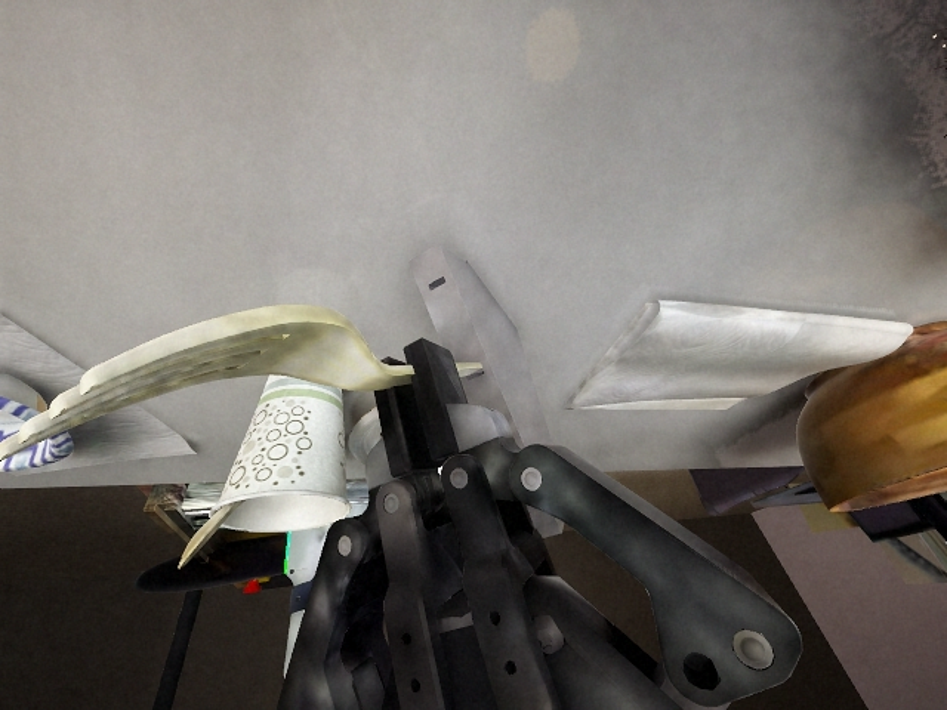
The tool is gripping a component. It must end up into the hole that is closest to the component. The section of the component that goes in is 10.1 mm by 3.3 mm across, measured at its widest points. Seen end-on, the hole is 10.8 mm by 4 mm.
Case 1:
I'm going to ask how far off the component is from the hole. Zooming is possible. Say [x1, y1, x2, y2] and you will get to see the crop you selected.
[410, 290, 560, 440]
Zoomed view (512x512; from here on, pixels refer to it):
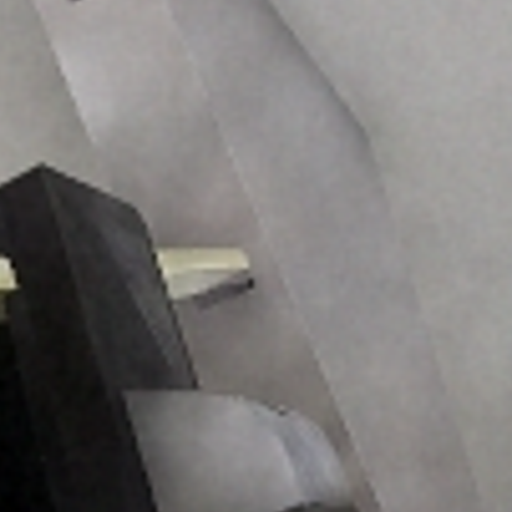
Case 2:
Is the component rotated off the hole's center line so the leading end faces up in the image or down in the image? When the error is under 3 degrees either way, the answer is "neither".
neither
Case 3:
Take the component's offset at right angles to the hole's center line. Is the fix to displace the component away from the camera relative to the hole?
Yes
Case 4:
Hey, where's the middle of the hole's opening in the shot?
(222, 287)
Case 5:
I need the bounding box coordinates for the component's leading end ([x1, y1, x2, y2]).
[187, 247, 251, 295]
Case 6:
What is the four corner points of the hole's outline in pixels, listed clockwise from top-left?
(188, 289), (246, 262), (256, 286), (197, 312)
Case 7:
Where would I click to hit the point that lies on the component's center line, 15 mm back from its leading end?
(185, 274)
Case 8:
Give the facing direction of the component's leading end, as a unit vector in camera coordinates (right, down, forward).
[0.31, 0.01, 0.95]
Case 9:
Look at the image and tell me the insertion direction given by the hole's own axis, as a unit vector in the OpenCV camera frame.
[0.33, 0.00, 0.94]
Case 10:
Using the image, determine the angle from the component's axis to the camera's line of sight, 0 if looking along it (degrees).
18 degrees
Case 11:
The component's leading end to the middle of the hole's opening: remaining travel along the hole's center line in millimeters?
12.0 mm
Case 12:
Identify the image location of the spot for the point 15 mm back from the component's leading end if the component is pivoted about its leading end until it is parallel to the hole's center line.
(183, 275)
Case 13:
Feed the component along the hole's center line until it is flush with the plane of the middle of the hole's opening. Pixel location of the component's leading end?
(244, 268)
